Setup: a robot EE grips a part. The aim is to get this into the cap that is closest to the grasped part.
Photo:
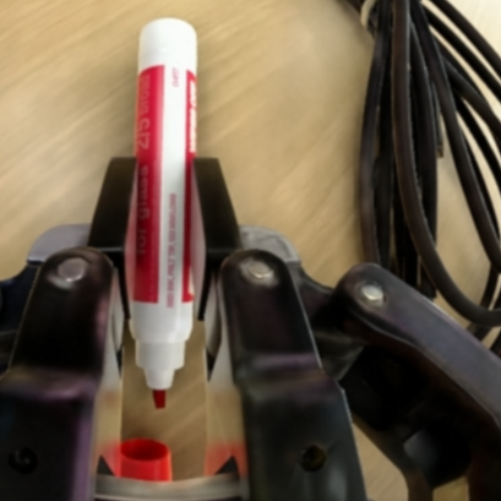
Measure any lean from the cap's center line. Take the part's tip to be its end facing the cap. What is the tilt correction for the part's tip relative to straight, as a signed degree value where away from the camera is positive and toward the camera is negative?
-3°
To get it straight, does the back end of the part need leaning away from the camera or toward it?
Away from the camera
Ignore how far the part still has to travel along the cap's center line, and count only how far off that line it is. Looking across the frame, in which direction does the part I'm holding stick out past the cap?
To the right.
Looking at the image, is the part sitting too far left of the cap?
No
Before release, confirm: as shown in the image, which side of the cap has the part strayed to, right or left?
Right
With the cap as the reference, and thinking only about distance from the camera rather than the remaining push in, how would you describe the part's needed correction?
Further from the camera
